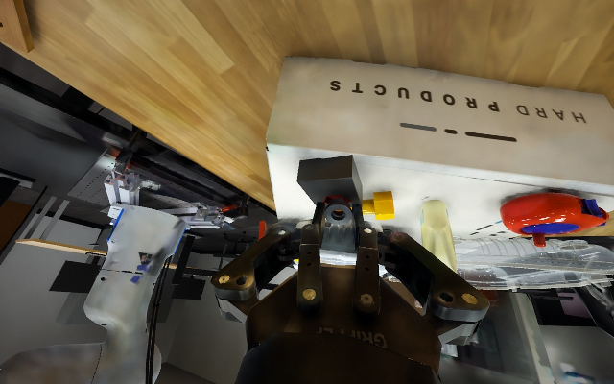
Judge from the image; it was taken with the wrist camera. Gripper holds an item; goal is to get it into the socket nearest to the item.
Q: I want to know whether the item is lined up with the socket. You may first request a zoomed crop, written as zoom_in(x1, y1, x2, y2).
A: zoom_in(290, 150, 390, 250)
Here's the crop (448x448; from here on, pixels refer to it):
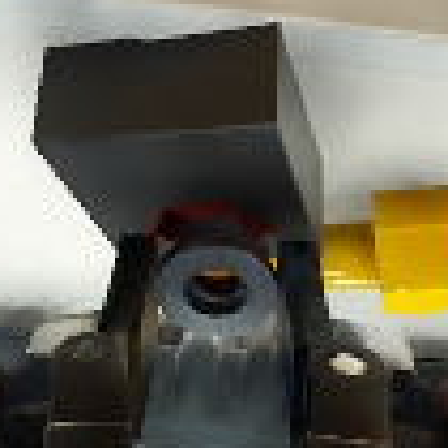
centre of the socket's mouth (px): [208, 230]
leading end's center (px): [216, 253]
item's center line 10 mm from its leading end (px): [215, 287]
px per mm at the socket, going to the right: 4.8
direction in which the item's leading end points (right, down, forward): [0.13, -0.60, 0.79]
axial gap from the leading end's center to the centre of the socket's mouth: 0.0063 m
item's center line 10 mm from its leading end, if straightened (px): [214, 300]
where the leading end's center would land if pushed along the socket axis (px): [217, 224]
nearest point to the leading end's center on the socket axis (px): [206, 258]
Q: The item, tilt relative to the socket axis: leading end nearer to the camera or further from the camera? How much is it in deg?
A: 27 degrees further
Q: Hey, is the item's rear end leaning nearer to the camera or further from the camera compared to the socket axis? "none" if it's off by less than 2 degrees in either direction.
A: nearer
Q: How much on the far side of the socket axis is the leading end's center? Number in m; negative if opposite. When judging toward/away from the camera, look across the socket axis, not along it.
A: -0.0031
